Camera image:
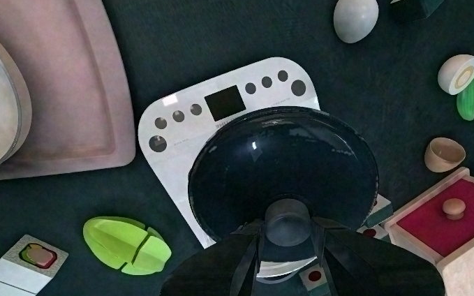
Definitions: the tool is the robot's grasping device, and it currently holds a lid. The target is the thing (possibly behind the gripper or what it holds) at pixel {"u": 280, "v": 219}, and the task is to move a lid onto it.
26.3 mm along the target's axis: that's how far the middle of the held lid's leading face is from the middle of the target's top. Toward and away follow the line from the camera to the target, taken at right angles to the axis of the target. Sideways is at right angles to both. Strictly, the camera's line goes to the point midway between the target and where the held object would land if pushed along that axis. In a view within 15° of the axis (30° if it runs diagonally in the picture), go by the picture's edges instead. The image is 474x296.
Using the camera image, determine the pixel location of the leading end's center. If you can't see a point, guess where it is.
[284, 197]

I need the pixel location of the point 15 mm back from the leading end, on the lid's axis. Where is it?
[286, 213]

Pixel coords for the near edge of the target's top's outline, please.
[237, 159]

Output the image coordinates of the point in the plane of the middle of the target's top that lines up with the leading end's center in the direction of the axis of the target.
[273, 183]

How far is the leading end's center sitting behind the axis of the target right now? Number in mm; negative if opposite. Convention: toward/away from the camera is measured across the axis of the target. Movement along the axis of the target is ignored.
-29

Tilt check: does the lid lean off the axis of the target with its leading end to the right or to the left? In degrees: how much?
18 degrees right

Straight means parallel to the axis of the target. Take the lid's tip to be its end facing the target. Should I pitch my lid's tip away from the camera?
Yes.

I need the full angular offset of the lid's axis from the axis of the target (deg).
19
